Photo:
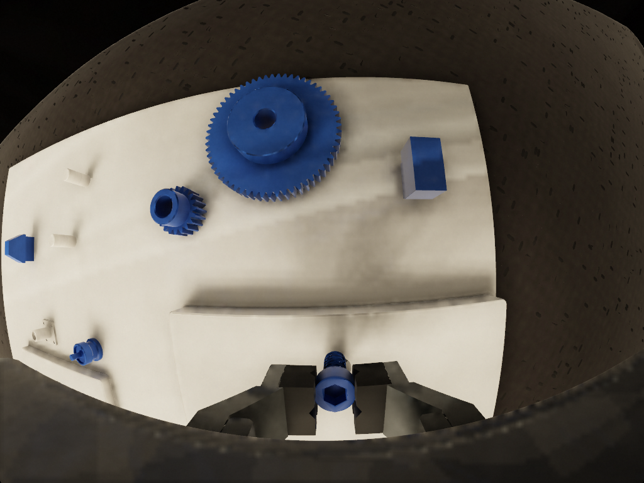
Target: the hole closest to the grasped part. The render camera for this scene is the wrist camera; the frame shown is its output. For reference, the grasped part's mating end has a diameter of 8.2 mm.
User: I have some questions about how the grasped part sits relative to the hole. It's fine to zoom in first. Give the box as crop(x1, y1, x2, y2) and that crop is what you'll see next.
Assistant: crop(280, 310, 380, 410)
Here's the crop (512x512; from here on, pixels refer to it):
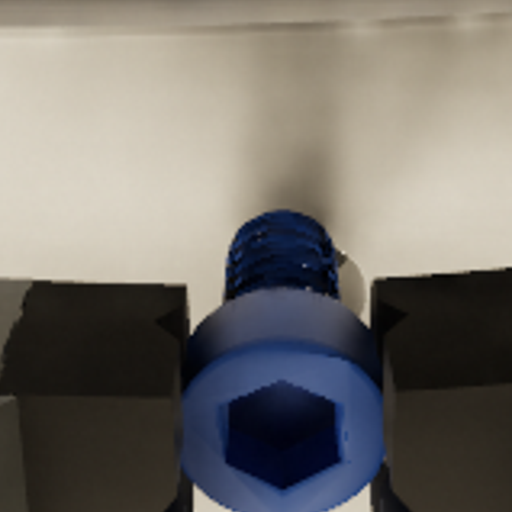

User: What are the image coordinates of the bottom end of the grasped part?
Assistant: (281, 256)

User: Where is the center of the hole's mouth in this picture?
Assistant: (307, 296)

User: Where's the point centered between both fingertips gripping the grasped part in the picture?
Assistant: (280, 363)

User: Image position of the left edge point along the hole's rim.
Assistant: (249, 298)

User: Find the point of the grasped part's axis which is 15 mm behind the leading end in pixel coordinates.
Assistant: (281, 339)

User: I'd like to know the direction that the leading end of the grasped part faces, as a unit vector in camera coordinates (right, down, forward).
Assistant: [0.04, 0.04, 1.00]

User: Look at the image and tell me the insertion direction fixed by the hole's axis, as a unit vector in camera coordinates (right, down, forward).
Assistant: [0.04, 0.05, 1.00]

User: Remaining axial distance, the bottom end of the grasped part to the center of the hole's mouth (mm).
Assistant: 2 mm

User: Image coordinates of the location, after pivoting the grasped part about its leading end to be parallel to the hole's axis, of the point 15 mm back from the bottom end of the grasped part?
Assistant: (281, 336)

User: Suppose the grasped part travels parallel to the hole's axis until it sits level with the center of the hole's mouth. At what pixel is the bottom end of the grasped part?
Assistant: (281, 248)

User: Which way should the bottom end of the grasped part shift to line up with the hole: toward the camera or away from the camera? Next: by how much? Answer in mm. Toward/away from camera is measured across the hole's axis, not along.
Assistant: 4 mm away

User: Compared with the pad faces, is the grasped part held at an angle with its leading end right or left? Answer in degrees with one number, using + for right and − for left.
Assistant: 1

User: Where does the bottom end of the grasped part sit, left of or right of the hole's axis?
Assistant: left

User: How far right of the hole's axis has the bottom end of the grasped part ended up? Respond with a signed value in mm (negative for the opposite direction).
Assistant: -2
